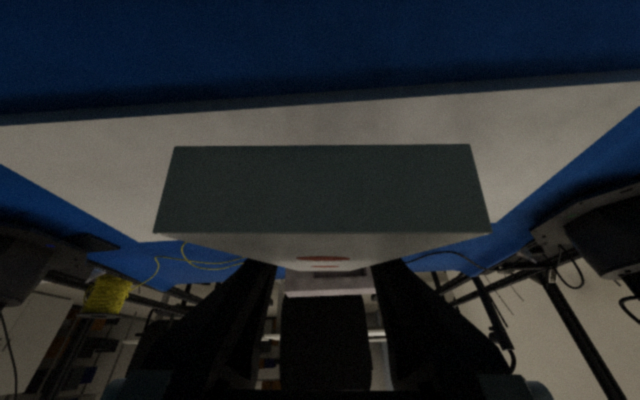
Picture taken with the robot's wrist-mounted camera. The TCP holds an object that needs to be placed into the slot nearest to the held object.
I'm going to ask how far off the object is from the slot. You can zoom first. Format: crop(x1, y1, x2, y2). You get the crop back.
crop(160, 80, 430, 350)
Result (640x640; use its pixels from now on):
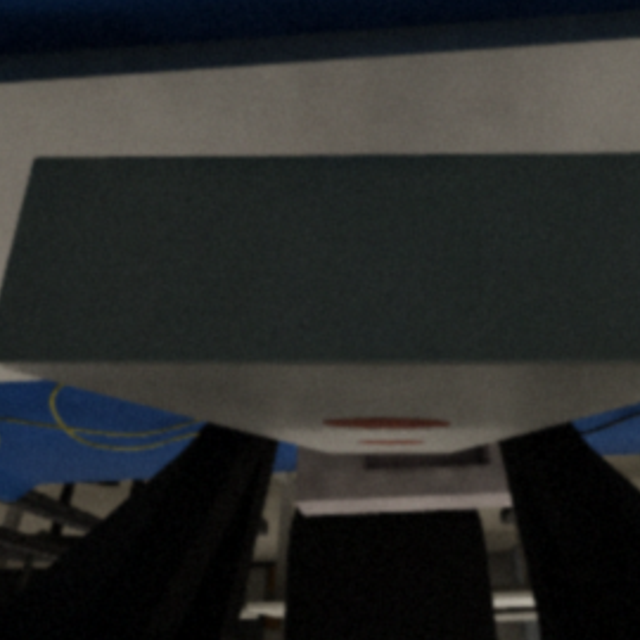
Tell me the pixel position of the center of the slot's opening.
(424, 445)
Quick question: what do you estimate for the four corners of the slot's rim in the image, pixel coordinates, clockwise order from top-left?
(361, 426), (484, 420), (491, 464), (362, 470)
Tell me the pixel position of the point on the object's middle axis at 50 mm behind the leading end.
(388, 426)
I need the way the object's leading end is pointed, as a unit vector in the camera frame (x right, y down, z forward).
[0.02, 0.33, 0.94]
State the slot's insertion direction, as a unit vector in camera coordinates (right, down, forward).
[0.04, 0.57, 0.82]
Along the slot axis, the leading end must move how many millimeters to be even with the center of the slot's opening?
Unclear from this far: about 0 to 20 mm. A closer look would help.
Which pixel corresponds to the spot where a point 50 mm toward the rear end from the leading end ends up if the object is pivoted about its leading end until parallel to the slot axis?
(386, 391)
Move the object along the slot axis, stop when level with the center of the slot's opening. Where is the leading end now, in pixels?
(389, 438)
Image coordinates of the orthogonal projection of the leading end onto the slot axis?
(425, 442)
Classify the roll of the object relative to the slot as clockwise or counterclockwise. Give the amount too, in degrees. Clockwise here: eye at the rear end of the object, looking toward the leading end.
Clockwise, 2°
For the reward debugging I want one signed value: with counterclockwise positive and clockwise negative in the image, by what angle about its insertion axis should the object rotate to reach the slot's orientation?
2°
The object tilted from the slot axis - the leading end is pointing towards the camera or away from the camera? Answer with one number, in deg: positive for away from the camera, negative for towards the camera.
15
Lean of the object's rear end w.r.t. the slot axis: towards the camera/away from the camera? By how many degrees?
Towards, 15°
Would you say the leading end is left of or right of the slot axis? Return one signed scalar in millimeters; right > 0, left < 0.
-17
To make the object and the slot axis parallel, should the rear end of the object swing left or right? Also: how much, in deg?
Left, 2°
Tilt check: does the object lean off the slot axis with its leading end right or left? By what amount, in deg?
Left, 2°
